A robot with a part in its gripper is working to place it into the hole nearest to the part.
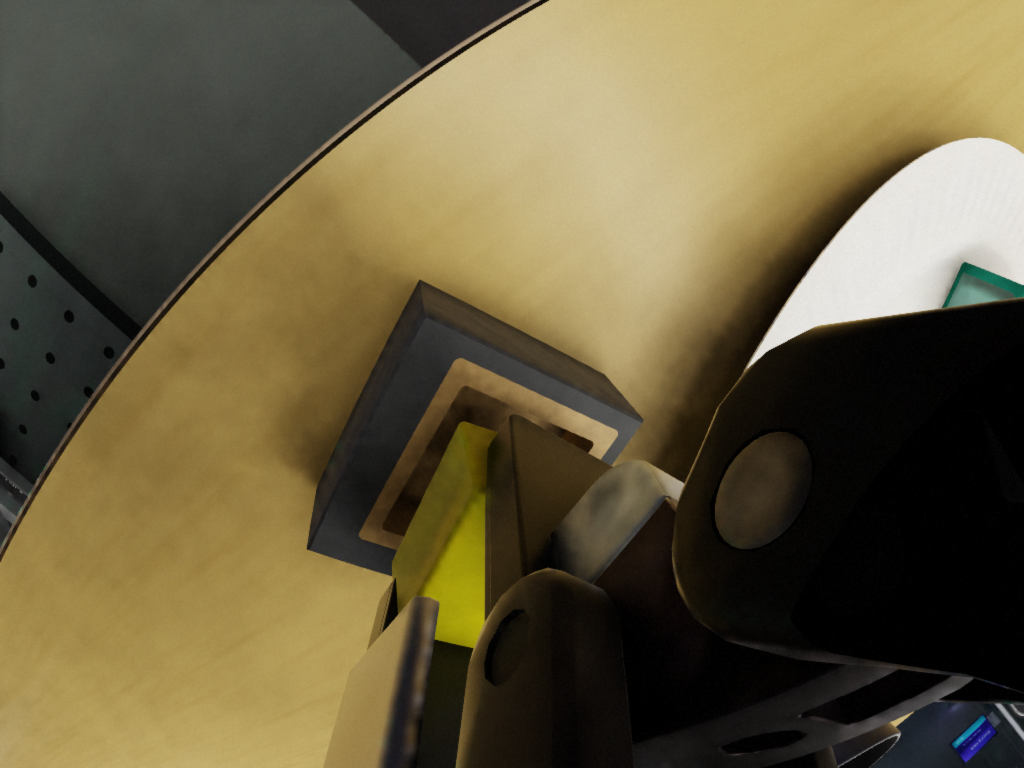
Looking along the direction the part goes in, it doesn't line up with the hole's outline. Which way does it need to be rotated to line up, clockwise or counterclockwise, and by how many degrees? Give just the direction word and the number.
clockwise 5

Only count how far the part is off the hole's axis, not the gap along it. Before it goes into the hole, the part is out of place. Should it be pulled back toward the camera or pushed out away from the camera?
Pulled back

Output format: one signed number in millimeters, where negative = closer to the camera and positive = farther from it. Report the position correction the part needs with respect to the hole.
-2

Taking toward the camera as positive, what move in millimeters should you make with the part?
2 mm
